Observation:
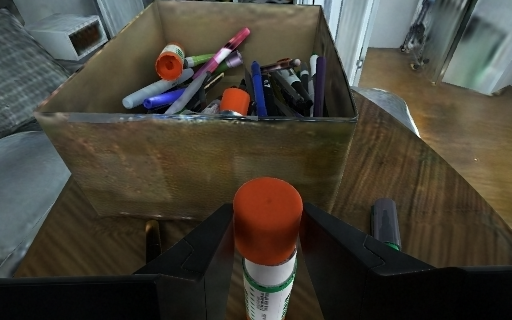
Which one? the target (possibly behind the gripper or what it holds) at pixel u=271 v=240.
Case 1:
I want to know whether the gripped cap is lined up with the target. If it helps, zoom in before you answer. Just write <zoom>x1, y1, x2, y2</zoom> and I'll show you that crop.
<zoom>190, 160, 300, 270</zoom>
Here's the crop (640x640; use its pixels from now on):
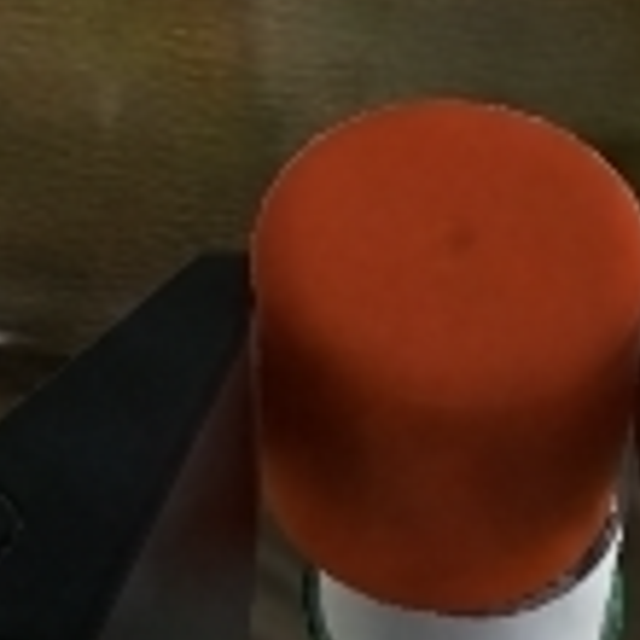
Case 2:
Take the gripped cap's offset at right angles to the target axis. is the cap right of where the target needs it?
no
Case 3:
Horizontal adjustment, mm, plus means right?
2.5 mm
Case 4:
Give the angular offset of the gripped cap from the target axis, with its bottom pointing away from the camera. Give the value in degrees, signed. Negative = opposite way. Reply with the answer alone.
-3
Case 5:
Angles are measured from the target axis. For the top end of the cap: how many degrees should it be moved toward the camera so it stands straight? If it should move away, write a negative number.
+3°
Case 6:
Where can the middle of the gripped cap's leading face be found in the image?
x=438, y=444
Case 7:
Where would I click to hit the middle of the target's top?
x=471, y=465
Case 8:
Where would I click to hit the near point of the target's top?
x=463, y=620
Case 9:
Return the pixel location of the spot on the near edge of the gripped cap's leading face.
x=427, y=614
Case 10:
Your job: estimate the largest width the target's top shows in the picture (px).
316 px
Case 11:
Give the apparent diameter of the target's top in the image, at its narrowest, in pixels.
285 px
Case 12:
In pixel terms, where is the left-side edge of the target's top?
x=314, y=453
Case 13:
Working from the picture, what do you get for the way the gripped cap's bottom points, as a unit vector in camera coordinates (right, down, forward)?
[-0.02, 0.75, 0.67]
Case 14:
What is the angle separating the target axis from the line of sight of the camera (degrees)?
29°
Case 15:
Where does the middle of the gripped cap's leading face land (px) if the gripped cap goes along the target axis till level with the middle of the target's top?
x=437, y=462
